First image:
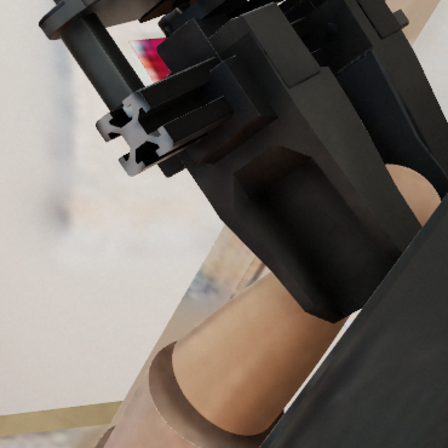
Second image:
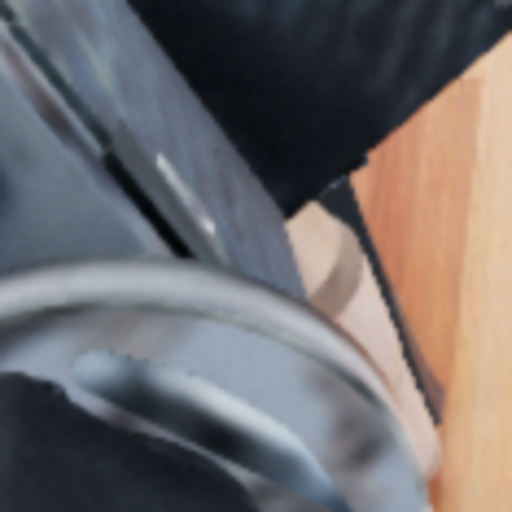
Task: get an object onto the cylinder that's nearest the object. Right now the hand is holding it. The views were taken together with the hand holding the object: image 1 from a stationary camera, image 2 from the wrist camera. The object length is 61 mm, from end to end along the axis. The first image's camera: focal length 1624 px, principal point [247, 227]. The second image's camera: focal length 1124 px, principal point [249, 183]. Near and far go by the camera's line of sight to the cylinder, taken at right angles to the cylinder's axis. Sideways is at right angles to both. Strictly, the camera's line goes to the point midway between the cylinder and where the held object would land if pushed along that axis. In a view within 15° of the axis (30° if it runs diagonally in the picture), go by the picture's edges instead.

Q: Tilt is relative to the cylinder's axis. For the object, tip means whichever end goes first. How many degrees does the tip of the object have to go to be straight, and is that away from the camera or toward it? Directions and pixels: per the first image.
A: 7.1°, away from the camera
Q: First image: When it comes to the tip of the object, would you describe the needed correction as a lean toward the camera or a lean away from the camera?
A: Away
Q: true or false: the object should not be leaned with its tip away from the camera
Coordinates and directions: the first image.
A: false
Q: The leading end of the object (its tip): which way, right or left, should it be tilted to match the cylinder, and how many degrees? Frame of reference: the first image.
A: Right, 10.9°
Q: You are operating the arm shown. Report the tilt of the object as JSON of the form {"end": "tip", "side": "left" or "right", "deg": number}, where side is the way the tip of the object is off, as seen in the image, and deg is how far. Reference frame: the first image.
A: {"end": "tip", "side": "left", "deg": 10.9}
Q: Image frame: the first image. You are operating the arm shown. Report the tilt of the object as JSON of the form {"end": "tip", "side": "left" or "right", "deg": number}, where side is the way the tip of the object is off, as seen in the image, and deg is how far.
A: {"end": "tip", "side": "left", "deg": 10.9}
